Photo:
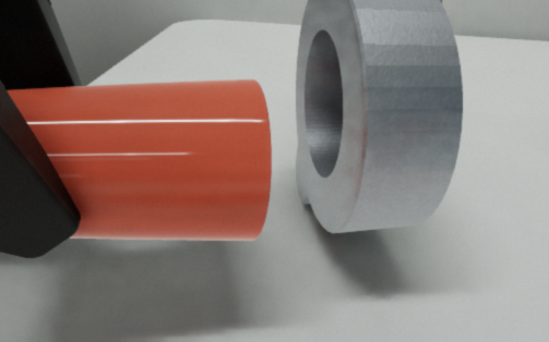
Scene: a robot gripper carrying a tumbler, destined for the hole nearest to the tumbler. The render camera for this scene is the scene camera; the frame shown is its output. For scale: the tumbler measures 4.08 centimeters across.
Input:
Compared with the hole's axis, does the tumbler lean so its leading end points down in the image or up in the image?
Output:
down
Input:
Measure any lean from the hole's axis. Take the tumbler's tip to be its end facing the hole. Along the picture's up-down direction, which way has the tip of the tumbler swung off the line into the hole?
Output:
Downward
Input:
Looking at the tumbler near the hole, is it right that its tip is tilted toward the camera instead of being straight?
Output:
No
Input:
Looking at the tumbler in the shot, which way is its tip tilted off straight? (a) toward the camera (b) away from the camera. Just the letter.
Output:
b
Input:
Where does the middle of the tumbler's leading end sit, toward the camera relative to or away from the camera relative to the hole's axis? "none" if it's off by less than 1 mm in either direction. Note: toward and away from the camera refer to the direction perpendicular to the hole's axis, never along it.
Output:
toward
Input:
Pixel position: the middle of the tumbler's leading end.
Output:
(251, 158)
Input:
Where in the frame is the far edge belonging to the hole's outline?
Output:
(304, 108)
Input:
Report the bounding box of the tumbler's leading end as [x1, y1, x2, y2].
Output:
[236, 79, 272, 239]
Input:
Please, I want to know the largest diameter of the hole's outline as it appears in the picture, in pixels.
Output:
148 px
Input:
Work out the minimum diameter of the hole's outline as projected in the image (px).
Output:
38 px
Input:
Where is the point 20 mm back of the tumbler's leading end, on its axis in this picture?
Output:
(169, 159)
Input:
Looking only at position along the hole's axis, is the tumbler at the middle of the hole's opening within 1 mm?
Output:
no
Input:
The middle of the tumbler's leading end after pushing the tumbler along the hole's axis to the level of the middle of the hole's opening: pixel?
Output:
(338, 154)
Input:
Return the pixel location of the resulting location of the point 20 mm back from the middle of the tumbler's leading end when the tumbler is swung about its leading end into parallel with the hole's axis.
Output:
(169, 162)
